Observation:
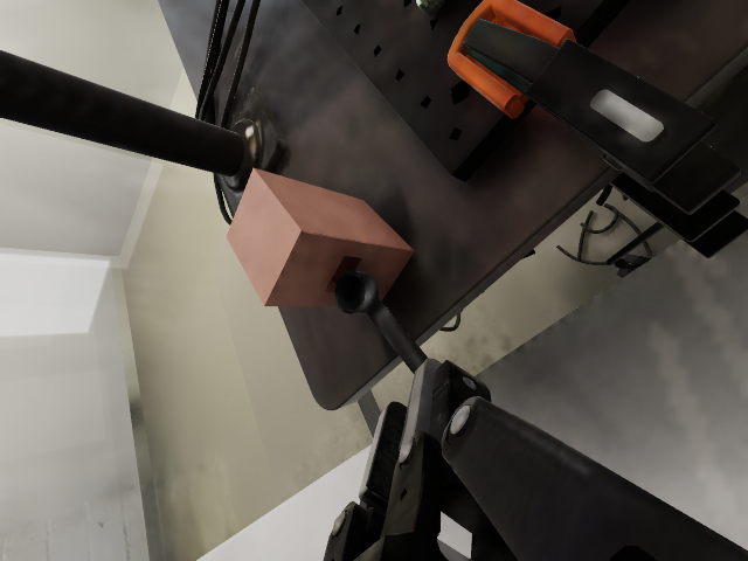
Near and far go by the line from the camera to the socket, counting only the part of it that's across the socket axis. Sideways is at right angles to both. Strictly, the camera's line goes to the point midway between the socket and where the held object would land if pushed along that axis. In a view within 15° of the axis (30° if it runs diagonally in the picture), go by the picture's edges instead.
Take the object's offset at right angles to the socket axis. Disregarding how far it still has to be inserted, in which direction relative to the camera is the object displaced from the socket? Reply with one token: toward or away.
away

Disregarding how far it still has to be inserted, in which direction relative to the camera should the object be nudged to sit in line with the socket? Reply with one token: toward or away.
toward

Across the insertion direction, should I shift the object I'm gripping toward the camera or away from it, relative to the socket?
I should shift it toward the camera.
